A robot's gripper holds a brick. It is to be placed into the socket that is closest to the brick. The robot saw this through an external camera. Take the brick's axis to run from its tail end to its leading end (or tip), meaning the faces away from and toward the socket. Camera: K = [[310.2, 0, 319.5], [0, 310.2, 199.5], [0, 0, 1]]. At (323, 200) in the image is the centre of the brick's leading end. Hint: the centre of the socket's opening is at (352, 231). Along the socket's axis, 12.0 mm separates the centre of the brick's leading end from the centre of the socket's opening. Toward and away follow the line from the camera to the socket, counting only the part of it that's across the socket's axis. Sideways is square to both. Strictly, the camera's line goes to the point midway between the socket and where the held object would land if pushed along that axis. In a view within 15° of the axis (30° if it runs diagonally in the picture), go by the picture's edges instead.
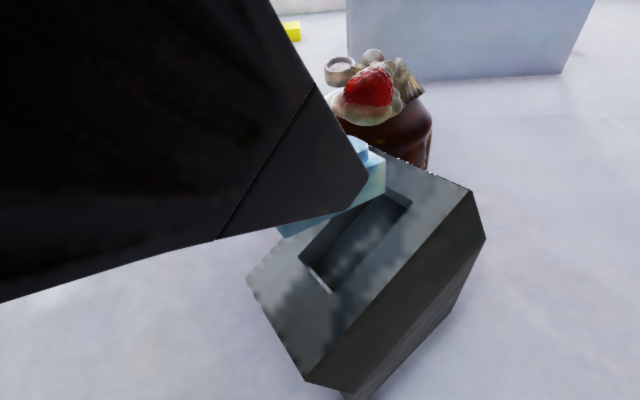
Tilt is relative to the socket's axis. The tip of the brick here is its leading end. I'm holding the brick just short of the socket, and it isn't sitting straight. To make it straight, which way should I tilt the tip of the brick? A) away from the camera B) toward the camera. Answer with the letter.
A

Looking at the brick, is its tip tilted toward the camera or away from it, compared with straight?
toward

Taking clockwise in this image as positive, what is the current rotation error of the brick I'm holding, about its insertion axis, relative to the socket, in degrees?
+2°

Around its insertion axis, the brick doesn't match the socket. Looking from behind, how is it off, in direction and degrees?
Clockwise by 2°

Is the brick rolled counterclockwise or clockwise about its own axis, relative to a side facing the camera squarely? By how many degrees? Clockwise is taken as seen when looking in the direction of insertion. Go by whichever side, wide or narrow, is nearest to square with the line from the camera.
Counterclockwise, 28°

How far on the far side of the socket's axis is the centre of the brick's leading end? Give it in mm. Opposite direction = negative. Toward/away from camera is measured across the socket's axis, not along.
+5.1

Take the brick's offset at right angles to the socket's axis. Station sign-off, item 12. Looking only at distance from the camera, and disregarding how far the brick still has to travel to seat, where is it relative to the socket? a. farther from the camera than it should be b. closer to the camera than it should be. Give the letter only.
a

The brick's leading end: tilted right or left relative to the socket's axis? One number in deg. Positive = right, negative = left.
-29

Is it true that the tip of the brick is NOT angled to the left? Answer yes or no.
no

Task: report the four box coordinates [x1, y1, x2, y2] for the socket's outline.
[296, 177, 414, 295]

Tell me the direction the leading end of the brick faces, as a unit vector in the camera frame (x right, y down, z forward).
[0.10, 0.81, 0.57]

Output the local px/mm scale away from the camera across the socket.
2.7

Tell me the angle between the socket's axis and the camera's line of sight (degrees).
39°

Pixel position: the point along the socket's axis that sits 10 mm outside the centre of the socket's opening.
(336, 213)

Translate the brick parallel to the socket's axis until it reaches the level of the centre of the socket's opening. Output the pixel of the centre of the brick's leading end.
(342, 221)
